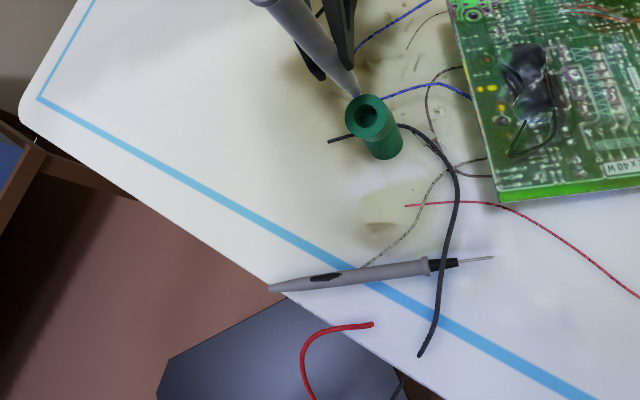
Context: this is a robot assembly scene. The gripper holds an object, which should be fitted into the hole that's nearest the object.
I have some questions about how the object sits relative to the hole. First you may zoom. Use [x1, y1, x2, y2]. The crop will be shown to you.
[300, 40, 410, 150]
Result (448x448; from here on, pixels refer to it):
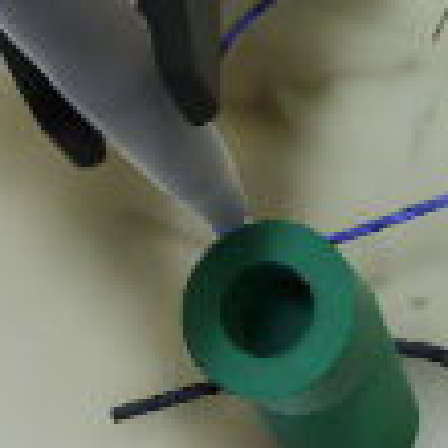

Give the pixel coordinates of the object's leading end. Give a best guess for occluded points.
[229, 211]

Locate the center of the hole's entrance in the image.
[266, 310]

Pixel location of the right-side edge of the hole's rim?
[313, 307]

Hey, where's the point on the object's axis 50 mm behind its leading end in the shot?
[133, 94]

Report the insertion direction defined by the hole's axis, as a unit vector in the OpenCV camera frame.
[0.34, -0.07, 0.94]

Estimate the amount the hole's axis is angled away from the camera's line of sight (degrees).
15.4 deg

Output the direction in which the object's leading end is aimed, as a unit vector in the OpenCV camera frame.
[0.31, -0.03, 0.95]

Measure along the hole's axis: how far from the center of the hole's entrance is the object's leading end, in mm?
6.0 mm

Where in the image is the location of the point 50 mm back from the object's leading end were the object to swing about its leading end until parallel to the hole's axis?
[121, 116]

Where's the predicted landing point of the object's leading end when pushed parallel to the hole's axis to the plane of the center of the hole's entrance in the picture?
[239, 219]

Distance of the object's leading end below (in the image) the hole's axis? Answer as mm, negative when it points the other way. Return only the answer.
-13.4

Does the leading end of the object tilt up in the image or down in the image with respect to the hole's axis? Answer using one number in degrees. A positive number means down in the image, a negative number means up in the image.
2.6

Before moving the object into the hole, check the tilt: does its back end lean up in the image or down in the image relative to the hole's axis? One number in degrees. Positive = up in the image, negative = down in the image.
2.6

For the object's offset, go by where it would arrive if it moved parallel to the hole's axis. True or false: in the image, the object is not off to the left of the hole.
False

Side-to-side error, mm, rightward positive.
-4.2 mm
